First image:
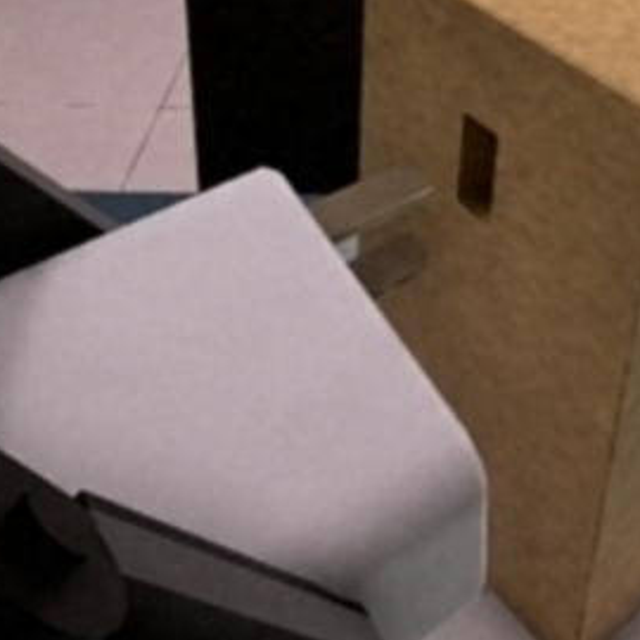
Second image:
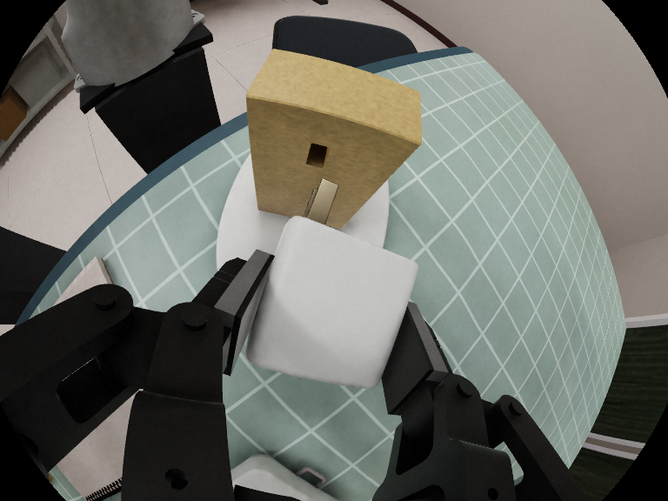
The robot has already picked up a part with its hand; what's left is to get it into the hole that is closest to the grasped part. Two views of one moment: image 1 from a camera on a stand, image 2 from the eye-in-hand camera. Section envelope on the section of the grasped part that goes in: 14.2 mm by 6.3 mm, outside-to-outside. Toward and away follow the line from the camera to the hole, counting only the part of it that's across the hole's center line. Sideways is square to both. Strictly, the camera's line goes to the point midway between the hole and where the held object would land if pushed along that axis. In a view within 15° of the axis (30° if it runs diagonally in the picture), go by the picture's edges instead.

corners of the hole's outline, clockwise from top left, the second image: (311, 142), (330, 147), (322, 168), (305, 164)
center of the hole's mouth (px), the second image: (317, 156)
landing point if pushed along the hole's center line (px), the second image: (332, 156)
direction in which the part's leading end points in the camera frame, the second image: [0.32, -0.94, 0.12]
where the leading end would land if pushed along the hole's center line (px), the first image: (503, 174)
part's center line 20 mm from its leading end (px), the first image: (268, 290)
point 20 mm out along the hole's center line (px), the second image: (306, 203)
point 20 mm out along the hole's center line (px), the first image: (351, 229)

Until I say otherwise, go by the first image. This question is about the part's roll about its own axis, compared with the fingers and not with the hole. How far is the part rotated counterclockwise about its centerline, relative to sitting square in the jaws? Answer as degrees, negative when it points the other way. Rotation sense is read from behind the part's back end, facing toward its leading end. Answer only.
-7.0

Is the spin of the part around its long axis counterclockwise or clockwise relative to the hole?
clockwise

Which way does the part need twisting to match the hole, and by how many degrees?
Counterclockwise, 5.1°
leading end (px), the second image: (325, 186)
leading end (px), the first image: (423, 213)

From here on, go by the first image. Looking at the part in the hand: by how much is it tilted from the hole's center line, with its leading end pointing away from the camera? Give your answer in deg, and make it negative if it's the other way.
-11.0

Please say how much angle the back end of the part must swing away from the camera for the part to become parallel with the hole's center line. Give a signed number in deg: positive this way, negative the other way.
-11.0
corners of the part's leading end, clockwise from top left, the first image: (408, 156), (436, 188), (438, 268), (412, 235)

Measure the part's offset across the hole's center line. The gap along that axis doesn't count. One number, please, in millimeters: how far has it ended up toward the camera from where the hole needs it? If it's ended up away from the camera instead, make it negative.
+5.2 mm

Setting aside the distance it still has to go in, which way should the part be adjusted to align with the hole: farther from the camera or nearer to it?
Farther
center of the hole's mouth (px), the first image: (476, 169)
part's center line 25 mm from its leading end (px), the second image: (301, 255)
